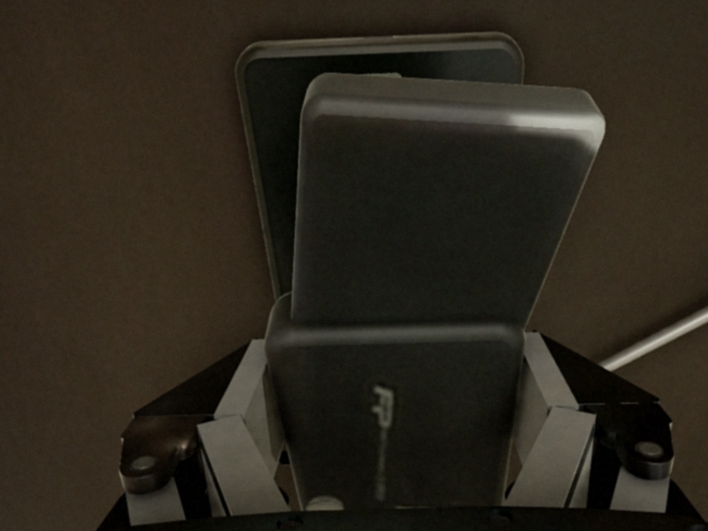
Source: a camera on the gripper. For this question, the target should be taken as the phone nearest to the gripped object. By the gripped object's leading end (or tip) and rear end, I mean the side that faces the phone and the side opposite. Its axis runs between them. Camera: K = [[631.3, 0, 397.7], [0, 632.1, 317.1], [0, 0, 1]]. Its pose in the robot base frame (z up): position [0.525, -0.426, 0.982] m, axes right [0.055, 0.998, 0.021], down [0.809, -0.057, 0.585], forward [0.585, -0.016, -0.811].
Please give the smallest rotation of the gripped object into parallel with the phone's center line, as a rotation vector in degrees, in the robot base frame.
[-1, -5, 0]
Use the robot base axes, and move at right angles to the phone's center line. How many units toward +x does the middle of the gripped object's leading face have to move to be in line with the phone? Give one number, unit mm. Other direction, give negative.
12.4
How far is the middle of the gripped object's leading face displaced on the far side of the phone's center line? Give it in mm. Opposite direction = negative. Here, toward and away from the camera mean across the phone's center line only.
-12.5
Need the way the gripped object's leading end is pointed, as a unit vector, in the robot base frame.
[-0.08, 0.01, -1.00]
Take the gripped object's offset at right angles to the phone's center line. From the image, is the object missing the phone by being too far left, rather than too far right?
No
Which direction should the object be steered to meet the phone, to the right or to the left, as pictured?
It should be steered to the left.
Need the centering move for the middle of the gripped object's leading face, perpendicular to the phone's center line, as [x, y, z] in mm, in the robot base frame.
[12.4, -3.6, 0.0]
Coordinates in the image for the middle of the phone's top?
(390, 300)
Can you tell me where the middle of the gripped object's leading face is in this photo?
(403, 339)
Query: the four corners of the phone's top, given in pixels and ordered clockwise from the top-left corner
(229, 49), (527, 37), (493, 460), (304, 467)
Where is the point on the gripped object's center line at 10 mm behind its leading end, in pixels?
(404, 367)
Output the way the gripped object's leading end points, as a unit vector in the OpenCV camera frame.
[-0.01, -0.65, 0.76]
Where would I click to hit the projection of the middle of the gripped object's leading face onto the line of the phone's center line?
(392, 377)
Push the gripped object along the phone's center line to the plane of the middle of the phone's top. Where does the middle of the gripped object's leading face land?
(400, 265)
